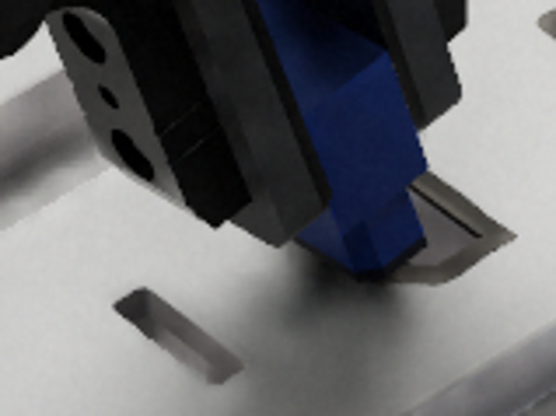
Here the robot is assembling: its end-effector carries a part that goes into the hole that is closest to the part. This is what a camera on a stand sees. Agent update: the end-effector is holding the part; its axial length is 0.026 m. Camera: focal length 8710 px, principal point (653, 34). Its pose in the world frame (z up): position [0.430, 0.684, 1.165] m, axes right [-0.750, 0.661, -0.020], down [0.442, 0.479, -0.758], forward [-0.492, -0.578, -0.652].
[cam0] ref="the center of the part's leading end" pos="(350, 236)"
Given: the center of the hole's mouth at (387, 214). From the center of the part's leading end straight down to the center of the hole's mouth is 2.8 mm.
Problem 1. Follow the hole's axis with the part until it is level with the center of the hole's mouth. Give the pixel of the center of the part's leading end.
(351, 256)
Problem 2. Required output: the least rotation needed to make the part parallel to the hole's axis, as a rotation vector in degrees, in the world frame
[-9, -10, 0]
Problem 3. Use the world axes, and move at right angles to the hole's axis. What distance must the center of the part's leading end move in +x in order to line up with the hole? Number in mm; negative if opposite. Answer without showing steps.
-6.9
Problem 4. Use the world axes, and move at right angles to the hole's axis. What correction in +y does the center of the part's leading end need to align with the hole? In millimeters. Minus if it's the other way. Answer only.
-2.5
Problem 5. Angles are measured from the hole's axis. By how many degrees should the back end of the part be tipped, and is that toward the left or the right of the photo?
13°, toward the right.
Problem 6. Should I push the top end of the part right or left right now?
Right
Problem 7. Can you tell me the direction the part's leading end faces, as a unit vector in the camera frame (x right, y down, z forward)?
[0.25, 0.74, 0.63]
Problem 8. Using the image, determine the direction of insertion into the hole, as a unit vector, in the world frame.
[0.00, 0.00, -1.00]
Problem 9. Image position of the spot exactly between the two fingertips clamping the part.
(294, 92)
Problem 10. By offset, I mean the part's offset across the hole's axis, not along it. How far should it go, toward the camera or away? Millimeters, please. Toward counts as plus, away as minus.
-6.2 mm
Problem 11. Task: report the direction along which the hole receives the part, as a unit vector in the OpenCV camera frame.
[0.02, 0.76, 0.65]
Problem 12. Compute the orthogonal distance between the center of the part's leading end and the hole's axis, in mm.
7.3 mm
